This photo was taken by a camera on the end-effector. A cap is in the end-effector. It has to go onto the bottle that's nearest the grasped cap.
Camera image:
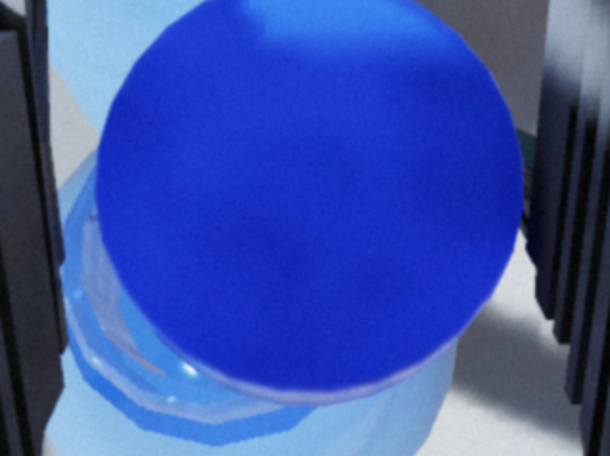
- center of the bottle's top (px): [207, 254]
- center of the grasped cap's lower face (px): [307, 209]
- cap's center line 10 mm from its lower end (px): [308, 182]
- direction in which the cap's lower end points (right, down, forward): [0.01, 0.21, 0.98]
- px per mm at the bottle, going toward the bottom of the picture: 12.0
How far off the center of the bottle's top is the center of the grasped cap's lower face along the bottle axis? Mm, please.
Can't tell exactly when looking along the axis: about 3 to 14 mm. A look from the side would help.
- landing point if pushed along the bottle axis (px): [305, 229]
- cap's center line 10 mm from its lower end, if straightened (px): [309, 184]
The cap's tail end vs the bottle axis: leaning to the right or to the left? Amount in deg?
0.3° left
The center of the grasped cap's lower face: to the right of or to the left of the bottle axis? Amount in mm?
8 mm right
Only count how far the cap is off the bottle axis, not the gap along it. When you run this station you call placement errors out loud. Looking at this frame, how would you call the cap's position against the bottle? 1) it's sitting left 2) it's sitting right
2
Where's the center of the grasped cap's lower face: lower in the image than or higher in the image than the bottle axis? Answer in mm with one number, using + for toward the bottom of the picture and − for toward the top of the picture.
-2
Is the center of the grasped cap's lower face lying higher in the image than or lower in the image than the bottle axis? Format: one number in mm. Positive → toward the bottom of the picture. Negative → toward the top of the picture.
-2
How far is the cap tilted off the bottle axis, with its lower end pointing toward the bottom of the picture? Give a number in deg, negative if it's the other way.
+0.8
